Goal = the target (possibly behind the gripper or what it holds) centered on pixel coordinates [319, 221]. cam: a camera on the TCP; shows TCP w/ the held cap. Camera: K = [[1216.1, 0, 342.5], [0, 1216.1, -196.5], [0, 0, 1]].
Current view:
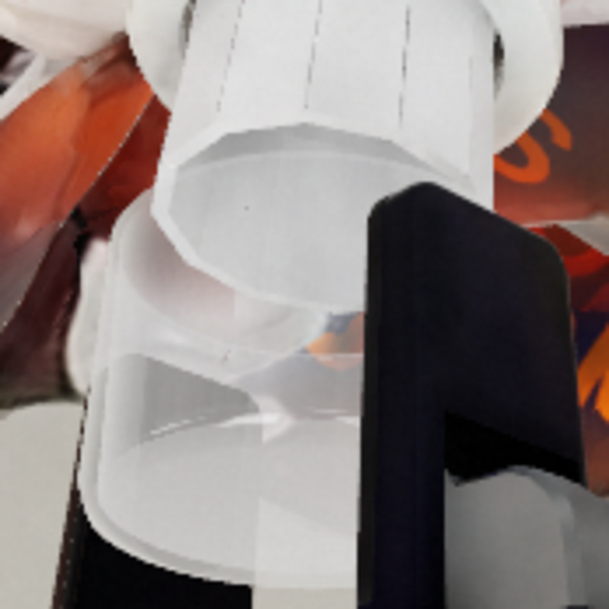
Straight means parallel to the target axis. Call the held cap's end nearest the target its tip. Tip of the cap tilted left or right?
Left
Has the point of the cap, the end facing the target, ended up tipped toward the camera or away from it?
Toward the camera
